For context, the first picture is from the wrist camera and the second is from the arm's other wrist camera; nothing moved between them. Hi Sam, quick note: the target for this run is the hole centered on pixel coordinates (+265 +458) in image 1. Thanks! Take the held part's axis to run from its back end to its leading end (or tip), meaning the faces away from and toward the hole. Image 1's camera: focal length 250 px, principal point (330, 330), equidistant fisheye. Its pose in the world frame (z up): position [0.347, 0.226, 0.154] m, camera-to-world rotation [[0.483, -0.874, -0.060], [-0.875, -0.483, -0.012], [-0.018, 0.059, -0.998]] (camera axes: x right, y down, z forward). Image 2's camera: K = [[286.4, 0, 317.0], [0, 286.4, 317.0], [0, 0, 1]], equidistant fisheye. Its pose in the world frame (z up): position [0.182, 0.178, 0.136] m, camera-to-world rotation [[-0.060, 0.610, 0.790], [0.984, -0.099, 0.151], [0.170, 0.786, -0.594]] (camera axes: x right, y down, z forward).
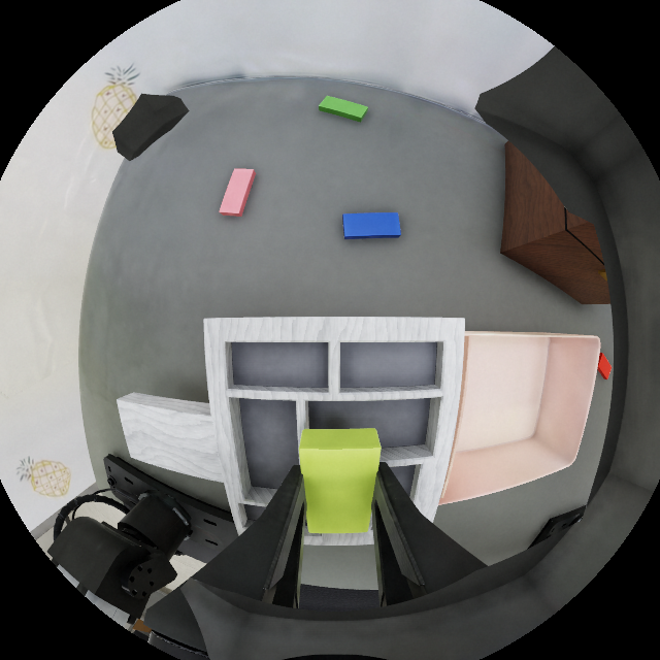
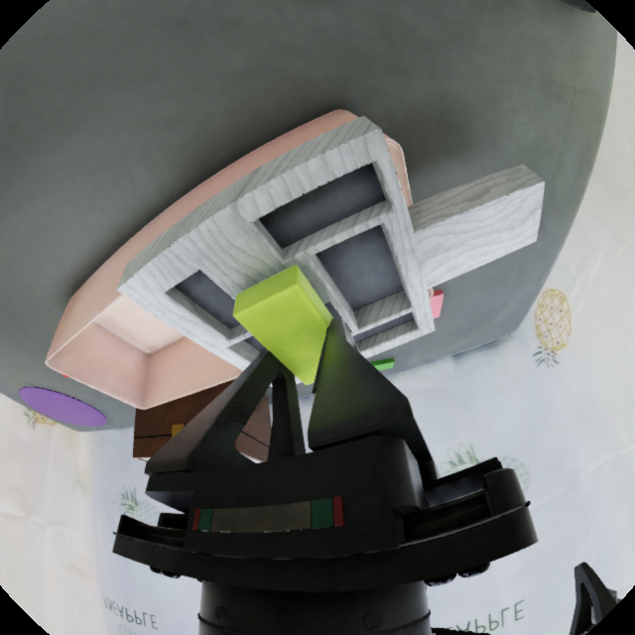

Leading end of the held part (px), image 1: (338, 478)
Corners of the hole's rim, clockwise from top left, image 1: (226, 396), (297, 400), (302, 506), (243, 499)
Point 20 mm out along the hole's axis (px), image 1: (254, 482)
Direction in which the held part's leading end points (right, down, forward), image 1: [0.01, -0.22, 0.98]
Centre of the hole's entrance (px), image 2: (370, 286)
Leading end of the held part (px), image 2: (300, 323)
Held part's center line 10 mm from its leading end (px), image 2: (301, 340)
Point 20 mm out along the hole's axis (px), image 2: (383, 322)
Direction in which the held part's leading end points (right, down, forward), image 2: [-0.09, -0.70, 0.71]
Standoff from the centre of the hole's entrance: 7.3 mm
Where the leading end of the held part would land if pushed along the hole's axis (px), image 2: (298, 310)
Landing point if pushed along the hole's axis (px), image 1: (338, 469)

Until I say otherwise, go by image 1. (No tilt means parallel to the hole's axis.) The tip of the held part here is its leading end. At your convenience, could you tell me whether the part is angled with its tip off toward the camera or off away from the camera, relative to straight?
Toward

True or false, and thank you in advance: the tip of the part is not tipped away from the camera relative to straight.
True

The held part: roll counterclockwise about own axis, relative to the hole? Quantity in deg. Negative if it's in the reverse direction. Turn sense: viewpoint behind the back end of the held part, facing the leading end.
1

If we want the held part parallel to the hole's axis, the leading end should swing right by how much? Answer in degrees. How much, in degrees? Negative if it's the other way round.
2

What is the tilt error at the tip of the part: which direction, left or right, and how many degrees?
Left, 2°

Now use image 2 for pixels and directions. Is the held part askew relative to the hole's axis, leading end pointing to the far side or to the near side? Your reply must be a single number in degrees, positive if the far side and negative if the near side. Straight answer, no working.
9

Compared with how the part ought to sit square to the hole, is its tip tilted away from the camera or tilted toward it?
Away from the camera
